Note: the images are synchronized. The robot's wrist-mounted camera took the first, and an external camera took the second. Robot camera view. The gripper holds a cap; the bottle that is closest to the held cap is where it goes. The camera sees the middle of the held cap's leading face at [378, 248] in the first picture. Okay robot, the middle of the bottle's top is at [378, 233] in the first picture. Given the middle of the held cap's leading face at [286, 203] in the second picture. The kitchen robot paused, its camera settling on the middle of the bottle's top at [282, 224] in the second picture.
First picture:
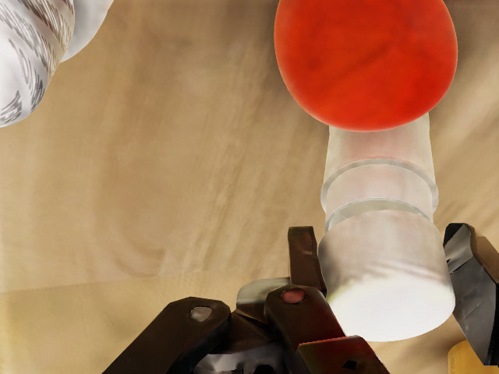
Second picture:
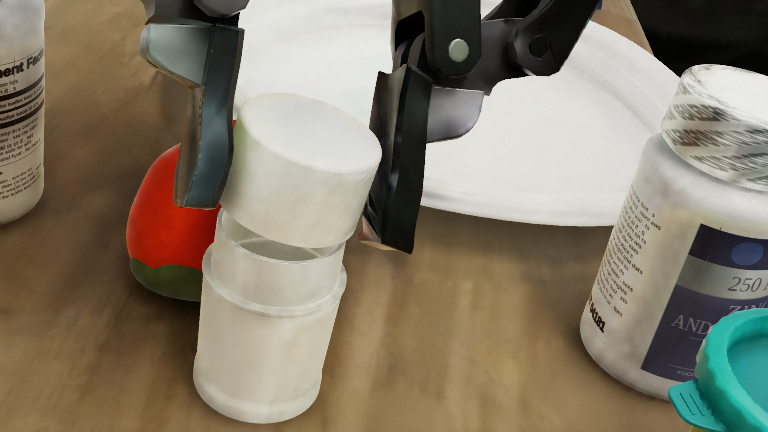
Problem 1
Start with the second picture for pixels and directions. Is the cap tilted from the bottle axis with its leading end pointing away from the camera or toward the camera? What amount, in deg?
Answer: toward, 1 degree
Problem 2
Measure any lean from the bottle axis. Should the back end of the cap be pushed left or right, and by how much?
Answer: Left, 9°
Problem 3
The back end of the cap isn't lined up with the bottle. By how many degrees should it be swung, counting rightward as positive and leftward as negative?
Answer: -9°
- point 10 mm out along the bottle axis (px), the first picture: [377, 263]
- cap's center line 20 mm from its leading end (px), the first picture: [390, 314]
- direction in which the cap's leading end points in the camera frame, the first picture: [0.00, -0.75, 0.66]
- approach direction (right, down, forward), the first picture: [0.16, -0.73, 0.66]
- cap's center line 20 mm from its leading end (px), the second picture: [313, 126]
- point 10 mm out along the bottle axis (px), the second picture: [288, 186]
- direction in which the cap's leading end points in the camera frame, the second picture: [-0.33, 0.81, 0.48]
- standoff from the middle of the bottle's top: 5.3 mm
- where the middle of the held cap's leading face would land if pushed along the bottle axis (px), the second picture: [283, 223]
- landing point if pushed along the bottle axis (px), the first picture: [378, 232]
